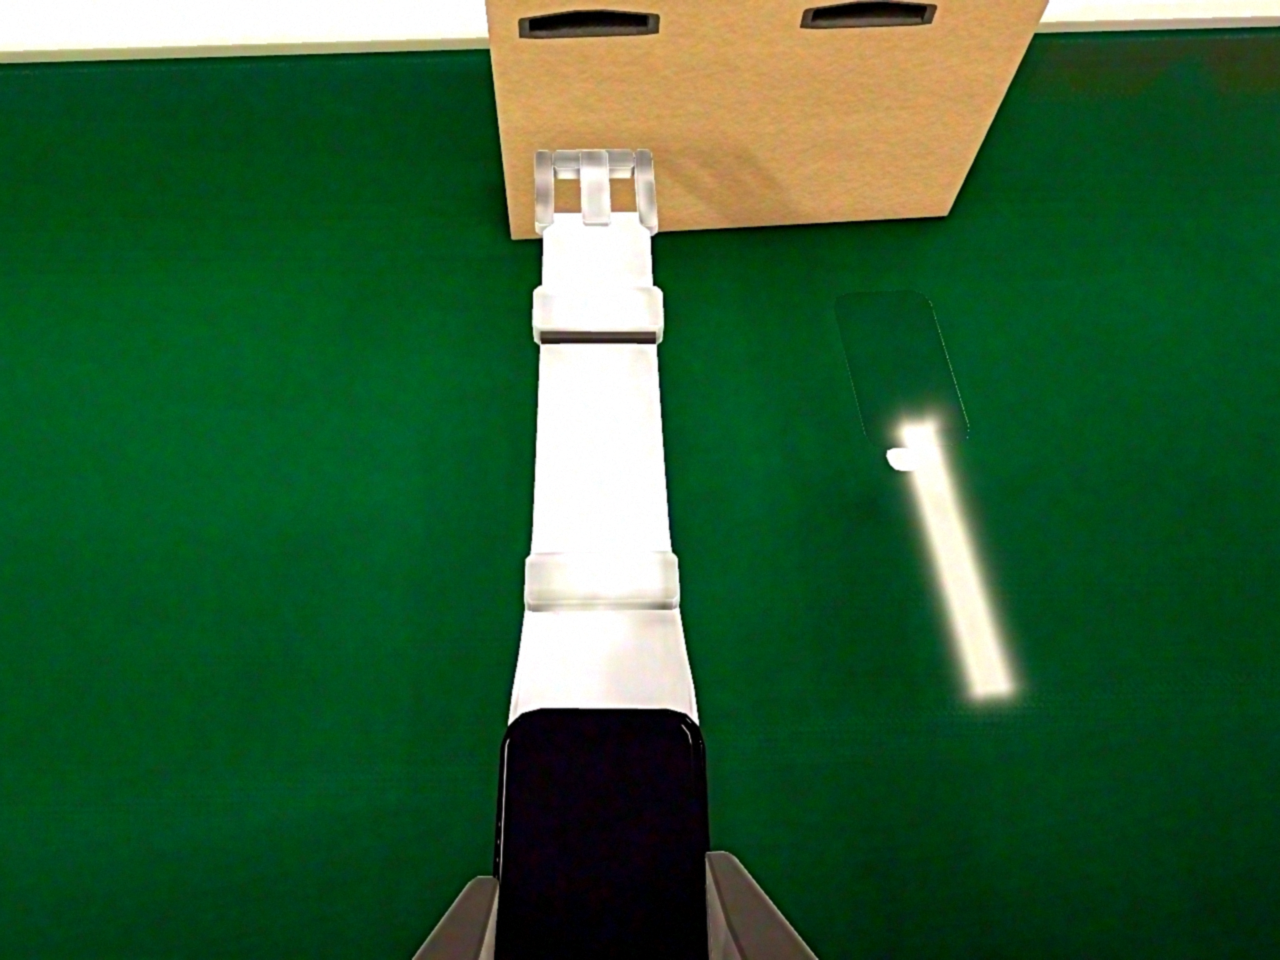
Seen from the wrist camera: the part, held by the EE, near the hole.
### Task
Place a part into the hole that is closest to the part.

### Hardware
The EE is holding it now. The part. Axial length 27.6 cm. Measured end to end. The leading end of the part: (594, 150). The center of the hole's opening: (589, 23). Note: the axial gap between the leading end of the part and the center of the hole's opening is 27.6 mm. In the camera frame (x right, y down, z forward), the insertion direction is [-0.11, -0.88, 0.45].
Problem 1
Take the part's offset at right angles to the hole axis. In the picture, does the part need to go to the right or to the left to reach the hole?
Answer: It needs to go to the right.
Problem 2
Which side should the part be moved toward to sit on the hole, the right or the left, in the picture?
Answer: right
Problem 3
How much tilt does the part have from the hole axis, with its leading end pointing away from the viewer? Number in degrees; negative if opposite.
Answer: 1
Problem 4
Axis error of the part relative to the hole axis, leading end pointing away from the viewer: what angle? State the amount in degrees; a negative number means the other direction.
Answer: 1
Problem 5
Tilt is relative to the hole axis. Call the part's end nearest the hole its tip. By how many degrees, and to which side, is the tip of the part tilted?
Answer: 5° to the right
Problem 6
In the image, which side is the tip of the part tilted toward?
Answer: Right
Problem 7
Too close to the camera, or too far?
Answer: Too far.
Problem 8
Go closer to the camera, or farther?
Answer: Closer.
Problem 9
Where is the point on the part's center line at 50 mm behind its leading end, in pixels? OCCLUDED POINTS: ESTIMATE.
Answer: (592, 390)
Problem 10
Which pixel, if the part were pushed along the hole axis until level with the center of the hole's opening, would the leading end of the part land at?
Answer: (581, 45)
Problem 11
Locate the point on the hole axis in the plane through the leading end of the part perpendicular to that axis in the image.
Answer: (603, 130)
